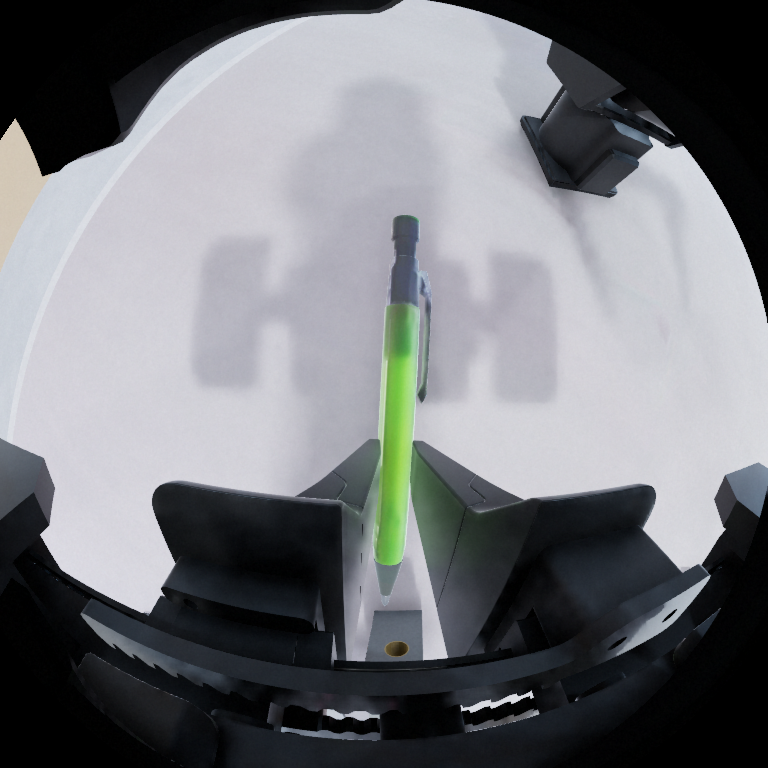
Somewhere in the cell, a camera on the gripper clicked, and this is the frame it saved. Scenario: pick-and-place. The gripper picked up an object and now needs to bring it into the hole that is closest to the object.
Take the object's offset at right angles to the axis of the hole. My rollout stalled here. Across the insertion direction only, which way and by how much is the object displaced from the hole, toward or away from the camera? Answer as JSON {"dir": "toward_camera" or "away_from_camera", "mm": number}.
{"dir": "toward_camera", "mm": 3.0}

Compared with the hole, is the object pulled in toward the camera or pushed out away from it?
Pulled in

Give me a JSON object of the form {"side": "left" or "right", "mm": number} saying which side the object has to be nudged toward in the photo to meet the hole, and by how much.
{"side": "right", "mm": 3.9}

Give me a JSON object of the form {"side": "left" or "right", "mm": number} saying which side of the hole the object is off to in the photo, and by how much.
{"side": "left", "mm": 3.9}

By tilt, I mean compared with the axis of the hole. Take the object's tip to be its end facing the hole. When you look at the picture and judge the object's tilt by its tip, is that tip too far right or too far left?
The tip is too far left.

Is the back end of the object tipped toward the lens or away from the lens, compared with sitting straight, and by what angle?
Toward the lens, 2°

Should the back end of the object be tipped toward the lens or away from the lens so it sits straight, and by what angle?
Away from the lens, 2°
